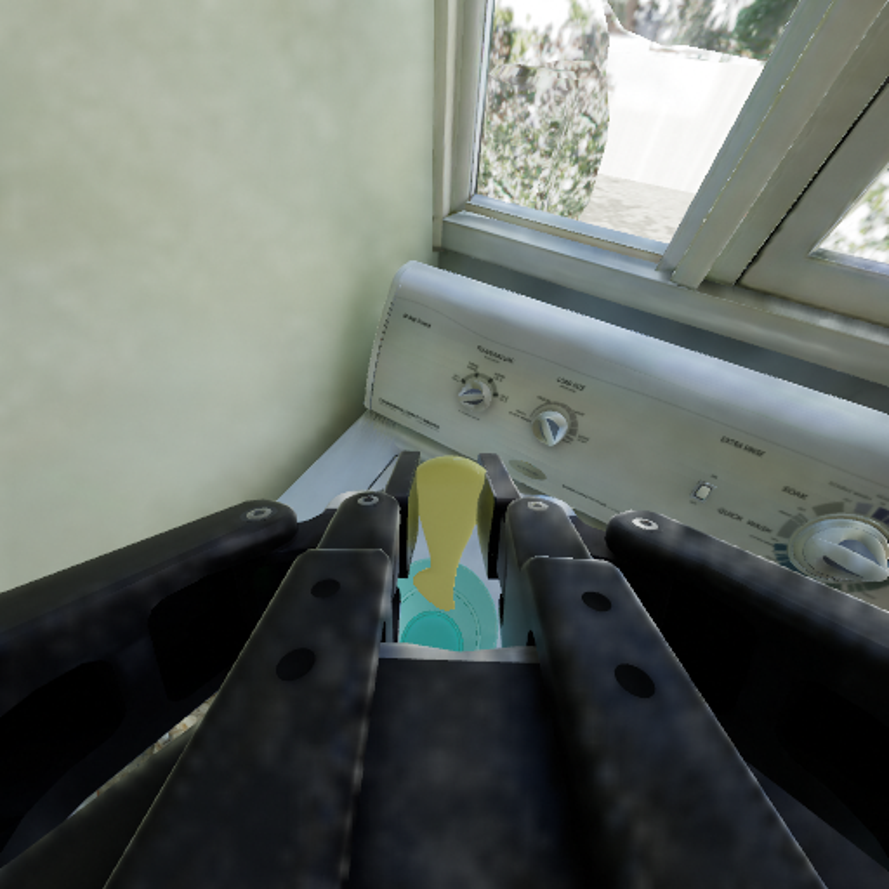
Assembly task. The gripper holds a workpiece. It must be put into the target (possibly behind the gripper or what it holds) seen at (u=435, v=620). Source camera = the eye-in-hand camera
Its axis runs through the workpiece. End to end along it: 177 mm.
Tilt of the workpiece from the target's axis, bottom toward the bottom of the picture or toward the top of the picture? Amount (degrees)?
0°

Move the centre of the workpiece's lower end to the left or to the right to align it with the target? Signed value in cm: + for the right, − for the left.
-0.70

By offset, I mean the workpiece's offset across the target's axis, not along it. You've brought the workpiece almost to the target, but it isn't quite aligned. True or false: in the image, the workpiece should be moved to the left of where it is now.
True

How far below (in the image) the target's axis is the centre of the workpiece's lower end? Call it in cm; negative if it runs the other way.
-0.57

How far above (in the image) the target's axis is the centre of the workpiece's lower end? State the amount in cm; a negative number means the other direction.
+0.57

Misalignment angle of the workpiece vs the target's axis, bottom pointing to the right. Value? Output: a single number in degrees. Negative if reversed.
+1

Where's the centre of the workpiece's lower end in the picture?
(445, 610)

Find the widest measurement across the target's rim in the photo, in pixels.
138 px

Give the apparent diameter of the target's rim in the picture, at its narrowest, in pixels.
122 px

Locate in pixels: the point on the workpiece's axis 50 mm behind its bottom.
(448, 590)

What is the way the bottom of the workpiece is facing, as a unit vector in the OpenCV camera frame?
[-0.03, 0.61, 0.79]

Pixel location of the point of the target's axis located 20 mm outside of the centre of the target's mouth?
(436, 614)

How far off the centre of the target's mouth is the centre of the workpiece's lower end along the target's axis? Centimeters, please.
Unclear from nearly end-on: roughly 0.00 to 1.30 cm. A look from the side would help.

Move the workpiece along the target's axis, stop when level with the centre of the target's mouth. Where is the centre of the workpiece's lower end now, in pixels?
(445, 611)

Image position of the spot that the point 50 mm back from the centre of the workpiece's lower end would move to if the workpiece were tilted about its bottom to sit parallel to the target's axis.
(450, 591)

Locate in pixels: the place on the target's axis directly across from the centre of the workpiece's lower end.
(435, 619)
